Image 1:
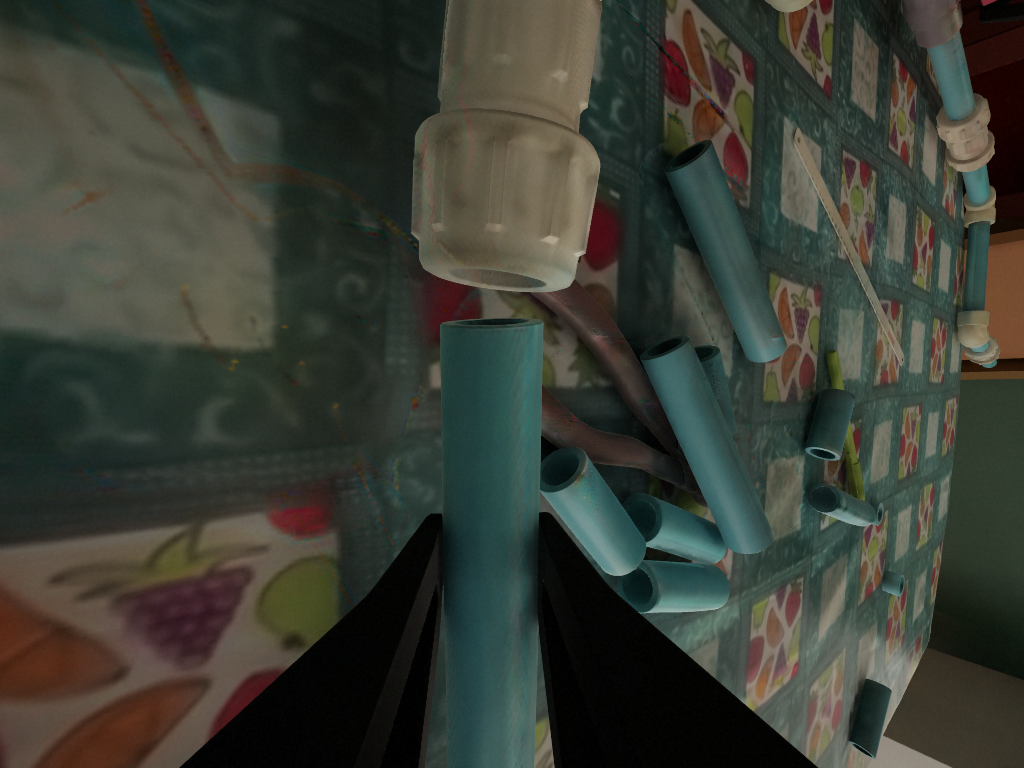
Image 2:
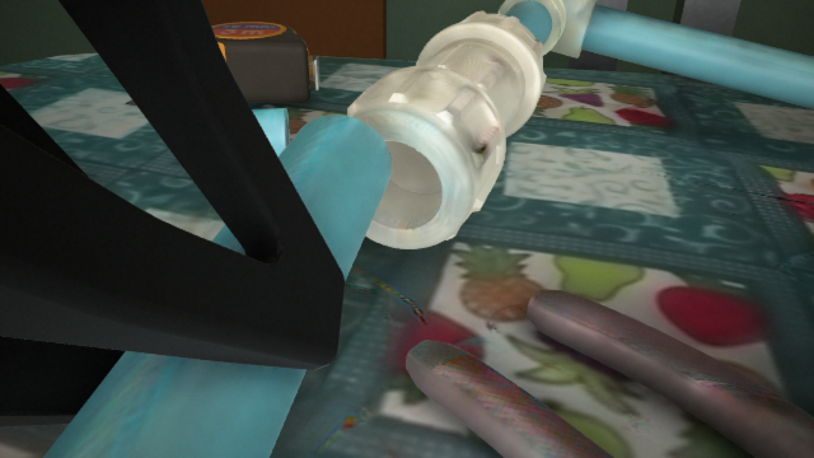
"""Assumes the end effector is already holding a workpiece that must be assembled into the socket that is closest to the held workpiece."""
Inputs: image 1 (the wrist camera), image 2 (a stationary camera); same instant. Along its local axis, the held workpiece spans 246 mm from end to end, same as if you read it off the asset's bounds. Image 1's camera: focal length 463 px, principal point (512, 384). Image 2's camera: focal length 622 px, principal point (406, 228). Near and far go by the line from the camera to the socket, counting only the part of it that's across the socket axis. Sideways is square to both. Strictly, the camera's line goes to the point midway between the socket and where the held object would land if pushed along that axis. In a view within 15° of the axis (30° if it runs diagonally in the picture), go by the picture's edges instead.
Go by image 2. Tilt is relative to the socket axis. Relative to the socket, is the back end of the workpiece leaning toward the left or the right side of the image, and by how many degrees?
Toward the right side, 8 degrees
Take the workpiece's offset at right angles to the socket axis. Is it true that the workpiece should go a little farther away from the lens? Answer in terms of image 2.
Yes
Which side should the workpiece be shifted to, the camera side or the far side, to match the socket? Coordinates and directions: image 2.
The far side, 3 mm.
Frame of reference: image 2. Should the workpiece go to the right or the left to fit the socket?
It should go to the right.
